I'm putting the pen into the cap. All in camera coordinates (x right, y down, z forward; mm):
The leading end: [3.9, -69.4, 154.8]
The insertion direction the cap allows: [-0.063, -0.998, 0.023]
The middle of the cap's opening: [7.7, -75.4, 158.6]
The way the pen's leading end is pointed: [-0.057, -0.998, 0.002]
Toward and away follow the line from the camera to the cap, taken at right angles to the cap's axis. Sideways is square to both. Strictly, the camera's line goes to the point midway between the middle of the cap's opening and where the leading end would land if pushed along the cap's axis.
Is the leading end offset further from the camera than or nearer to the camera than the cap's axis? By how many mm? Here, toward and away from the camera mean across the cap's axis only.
Nearer, 3.9 mm

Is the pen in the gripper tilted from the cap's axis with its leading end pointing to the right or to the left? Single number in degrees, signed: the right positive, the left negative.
0

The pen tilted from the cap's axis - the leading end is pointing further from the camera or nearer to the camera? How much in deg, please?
Nearer, 1°

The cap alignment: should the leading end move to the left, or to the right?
Right
